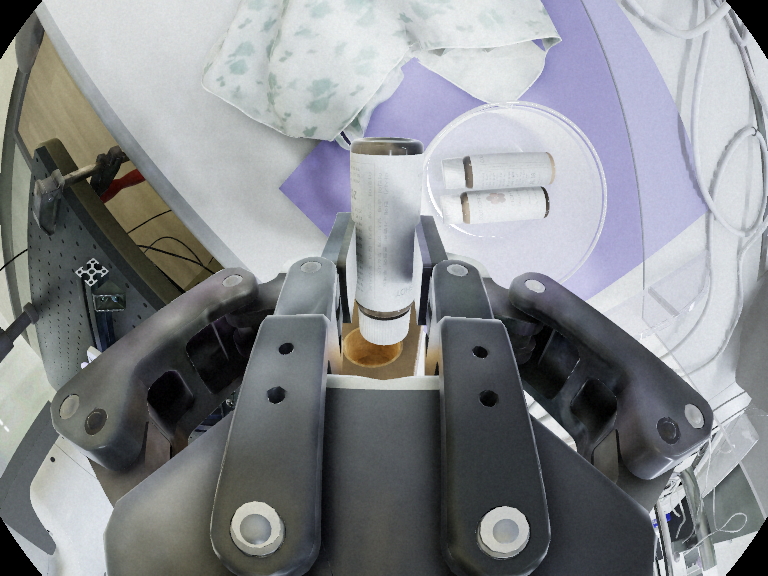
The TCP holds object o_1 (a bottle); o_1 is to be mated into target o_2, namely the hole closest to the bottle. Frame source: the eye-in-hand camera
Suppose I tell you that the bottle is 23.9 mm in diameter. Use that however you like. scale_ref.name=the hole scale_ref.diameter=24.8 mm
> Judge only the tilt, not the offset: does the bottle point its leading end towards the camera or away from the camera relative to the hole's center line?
towards
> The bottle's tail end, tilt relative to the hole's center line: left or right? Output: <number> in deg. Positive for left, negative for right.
-1
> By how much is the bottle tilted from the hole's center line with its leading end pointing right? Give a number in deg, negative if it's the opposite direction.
-1
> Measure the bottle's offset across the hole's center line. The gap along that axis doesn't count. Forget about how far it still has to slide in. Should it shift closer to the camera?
Yes
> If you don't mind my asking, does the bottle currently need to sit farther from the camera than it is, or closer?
closer
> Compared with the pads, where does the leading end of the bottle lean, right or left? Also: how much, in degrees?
0°
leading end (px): (384, 329)
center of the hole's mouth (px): (372, 344)
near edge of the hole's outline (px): (372, 365)
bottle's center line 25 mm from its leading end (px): (384, 280)
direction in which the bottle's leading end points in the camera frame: [-0.01, 0.84, 0.54]
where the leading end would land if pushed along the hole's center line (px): (384, 342)
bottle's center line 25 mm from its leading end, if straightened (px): (383, 281)
